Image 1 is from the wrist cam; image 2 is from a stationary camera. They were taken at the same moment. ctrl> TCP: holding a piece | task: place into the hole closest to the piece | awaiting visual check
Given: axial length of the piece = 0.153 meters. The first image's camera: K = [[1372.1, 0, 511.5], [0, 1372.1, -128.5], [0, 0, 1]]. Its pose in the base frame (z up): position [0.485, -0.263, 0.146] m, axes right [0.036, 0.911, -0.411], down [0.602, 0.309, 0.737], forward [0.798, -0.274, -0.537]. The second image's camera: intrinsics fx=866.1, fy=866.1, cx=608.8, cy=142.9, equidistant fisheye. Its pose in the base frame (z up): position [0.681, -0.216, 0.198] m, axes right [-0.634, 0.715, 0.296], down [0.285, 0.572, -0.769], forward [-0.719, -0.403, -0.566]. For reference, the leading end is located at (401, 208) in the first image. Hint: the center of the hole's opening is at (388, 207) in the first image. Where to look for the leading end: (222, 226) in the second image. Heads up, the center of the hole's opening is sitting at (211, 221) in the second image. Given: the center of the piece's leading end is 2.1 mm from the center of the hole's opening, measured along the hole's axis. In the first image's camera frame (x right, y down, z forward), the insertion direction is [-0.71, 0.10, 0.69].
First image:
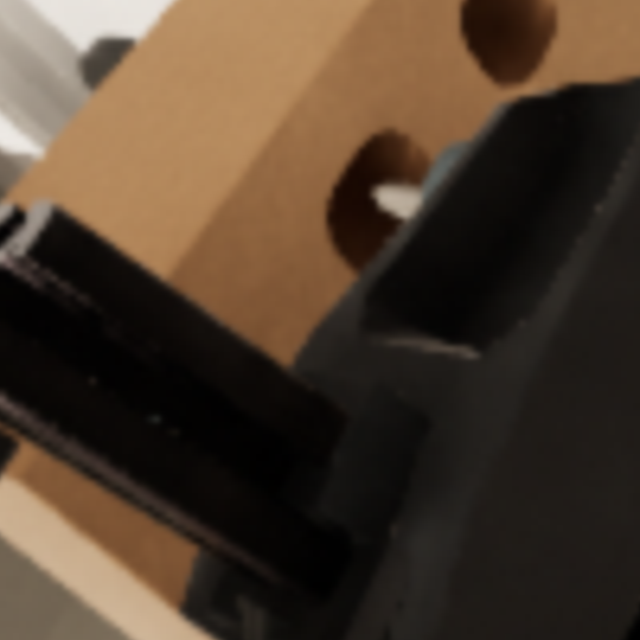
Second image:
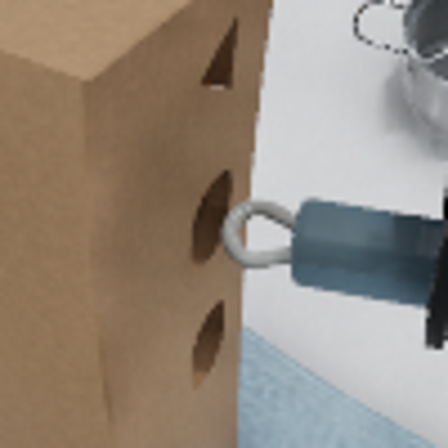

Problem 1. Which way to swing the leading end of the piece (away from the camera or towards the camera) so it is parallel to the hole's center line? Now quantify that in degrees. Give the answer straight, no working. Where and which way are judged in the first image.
towards, 9°

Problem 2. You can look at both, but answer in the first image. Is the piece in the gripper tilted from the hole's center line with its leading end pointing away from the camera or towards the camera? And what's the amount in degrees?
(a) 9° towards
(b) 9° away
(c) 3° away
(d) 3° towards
b

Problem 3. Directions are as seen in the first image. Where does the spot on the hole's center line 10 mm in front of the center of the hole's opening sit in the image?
(448, 213)

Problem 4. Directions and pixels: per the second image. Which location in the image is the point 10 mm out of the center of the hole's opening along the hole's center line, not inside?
(266, 240)

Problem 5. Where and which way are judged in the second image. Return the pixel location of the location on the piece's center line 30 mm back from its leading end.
(400, 259)

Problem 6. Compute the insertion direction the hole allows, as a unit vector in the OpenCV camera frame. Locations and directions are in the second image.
[-0.95, -0.29, -0.10]

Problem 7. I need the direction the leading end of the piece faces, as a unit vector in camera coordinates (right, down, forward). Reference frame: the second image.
[-0.96, -0.18, -0.21]

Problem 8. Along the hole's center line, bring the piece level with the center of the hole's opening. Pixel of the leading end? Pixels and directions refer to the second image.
(211, 222)

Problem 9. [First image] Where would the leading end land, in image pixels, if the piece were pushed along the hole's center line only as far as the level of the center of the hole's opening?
(389, 207)

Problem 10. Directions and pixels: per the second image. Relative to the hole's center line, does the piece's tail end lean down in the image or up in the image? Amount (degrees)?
up, 8°

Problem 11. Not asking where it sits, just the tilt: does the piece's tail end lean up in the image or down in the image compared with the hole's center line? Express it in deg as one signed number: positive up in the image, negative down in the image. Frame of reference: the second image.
+8
